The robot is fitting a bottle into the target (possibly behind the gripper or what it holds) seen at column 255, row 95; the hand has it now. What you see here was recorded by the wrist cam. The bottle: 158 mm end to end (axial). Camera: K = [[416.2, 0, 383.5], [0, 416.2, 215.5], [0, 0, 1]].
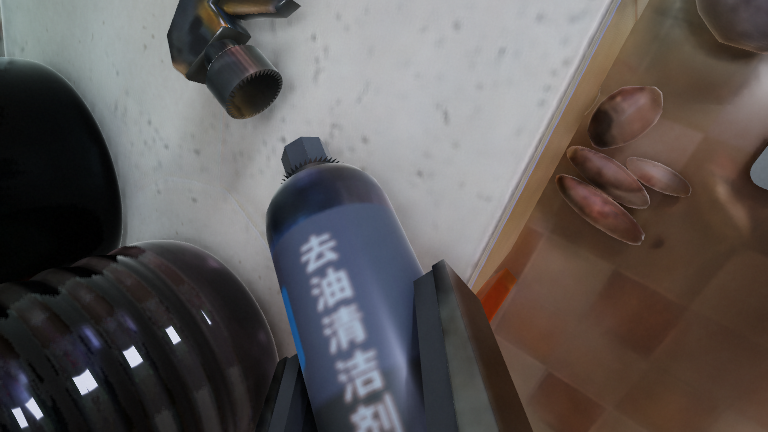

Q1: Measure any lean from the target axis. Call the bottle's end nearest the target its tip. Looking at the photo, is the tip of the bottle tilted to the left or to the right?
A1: To the right.
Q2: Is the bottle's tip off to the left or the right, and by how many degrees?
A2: The right, 15°
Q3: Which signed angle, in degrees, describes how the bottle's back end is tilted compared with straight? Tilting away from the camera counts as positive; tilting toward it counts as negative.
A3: -21°
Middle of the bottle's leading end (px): (304, 153)
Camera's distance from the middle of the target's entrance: 20.5 cm
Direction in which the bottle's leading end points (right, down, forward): [-0.36, -0.79, 0.50]
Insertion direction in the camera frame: [-0.64, -0.75, 0.17]
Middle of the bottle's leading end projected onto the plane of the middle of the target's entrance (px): (255, 95)
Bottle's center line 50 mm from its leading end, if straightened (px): (377, 240)
